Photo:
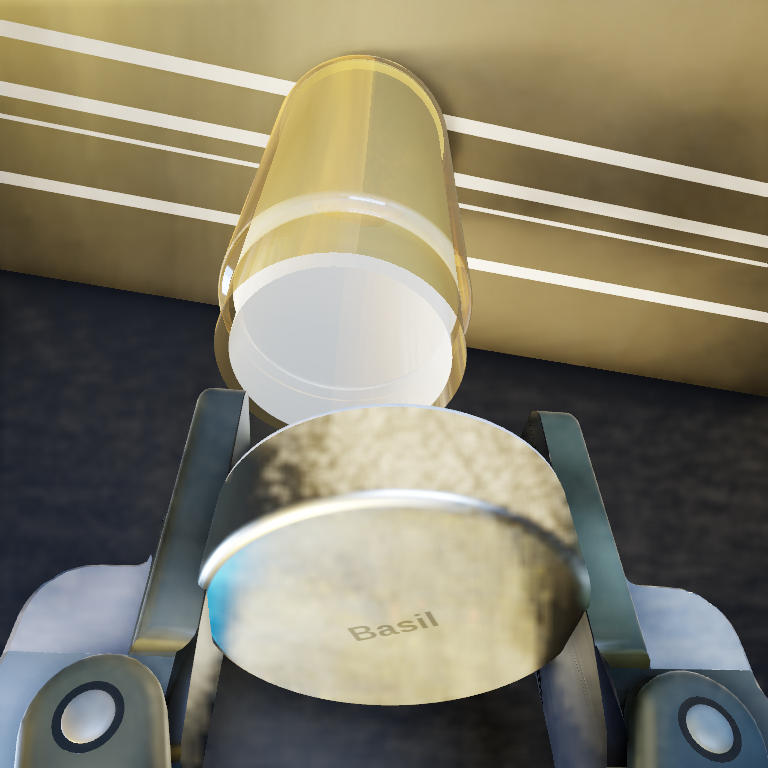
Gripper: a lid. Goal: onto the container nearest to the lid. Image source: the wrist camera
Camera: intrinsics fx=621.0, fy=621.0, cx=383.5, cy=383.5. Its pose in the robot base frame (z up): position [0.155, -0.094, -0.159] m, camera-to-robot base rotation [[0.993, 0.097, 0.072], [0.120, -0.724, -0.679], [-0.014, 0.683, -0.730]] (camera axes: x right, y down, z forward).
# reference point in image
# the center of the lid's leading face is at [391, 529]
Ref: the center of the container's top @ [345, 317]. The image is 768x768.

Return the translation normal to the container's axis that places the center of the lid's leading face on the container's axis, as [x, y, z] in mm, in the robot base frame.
[-8.5, 3.6, 0.0]
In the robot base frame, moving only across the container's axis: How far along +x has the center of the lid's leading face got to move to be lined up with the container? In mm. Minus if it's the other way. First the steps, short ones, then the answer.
Move right ≈ -8.3 mm, along [1.00, 0.07, 0.00]
Move to the far side ≈ -4.2 mm, along [0.07, -1.00, 0.00]
x: -8.3 × 1.0 + -4.2 × 0.07 = -8.6 mm
Answer: -8.6
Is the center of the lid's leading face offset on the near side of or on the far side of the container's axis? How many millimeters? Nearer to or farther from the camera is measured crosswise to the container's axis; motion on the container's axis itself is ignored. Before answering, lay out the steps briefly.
Leading end at [391, 529], container at [345, 317]
Gap along the axis ≈ 38.8 mm
Pushed straight on, it lands at [392, 339]
Its miss has a component of 19.2 px to the far side
Scale that way ≈ 4.6 px/mm
Offset = 19.2 / 4.6 = 4.2 mm
Answer: far side, 4.2 mm
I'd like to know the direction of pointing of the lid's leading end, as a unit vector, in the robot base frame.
[-0.01, -0.05, -1.00]
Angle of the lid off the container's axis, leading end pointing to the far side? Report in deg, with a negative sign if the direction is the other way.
+3
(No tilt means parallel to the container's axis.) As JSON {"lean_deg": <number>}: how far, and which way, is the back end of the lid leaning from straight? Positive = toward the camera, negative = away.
{"lean_deg": 3}
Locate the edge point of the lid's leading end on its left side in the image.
[217, 523]
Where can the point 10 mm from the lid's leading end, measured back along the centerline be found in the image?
[392, 599]
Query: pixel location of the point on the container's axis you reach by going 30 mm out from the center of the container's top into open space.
[332, 452]
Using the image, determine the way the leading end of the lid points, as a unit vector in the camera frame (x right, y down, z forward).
[0.00, -0.64, 0.76]
